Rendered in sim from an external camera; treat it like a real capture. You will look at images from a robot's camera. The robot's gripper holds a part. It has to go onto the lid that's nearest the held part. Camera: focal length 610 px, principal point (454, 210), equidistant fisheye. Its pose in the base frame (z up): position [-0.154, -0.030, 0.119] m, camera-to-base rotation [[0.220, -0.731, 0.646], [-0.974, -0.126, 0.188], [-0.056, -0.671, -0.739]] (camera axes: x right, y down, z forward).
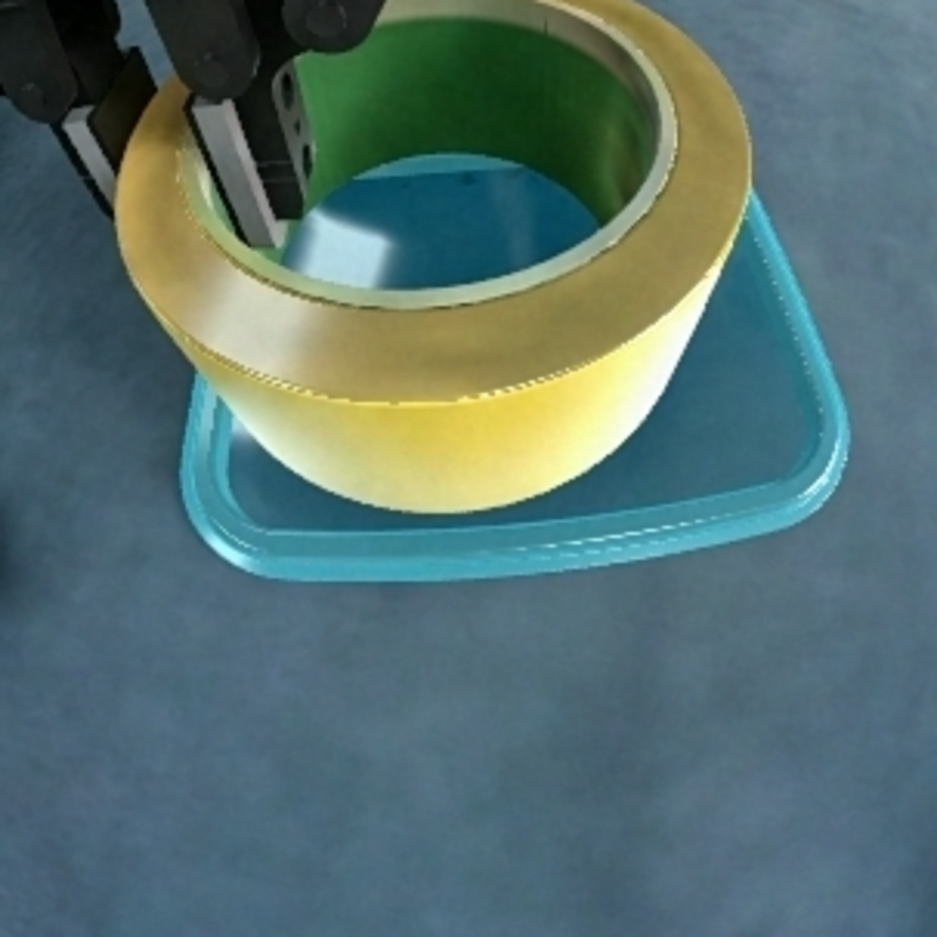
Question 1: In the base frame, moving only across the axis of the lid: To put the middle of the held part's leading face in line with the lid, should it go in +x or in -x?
-x
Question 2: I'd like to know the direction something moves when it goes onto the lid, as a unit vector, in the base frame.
[0.00, 0.00, -1.00]
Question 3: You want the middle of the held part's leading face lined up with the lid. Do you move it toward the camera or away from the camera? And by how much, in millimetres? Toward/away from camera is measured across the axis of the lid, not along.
Toward, 5.1 mm
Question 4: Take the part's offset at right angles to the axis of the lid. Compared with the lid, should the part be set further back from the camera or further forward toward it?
Further forward
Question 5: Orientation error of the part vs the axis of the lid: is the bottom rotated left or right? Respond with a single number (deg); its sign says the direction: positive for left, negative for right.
-0.1
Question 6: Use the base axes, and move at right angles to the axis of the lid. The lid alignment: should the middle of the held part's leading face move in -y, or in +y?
-y
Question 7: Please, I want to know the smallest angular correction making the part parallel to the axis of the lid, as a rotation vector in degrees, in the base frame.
[0, 0, 0]
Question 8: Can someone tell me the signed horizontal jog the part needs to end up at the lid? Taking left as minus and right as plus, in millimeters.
+14.7 mm
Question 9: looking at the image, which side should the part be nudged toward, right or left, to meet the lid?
right
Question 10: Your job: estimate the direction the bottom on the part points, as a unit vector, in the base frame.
[-0.01, 0.00, -1.00]
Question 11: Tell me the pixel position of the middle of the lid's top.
(510, 301)
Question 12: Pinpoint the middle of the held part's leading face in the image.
(442, 271)
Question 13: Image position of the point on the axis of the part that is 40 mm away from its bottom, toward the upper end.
(425, 131)
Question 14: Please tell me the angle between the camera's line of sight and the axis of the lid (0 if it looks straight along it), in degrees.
33.6°
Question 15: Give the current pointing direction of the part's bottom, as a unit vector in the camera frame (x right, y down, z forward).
[0.06, 0.68, 0.73]
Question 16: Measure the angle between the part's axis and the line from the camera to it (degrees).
37.1°
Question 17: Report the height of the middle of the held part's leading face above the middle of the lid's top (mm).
5.3 mm
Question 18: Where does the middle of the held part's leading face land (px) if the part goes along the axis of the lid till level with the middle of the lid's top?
(444, 285)
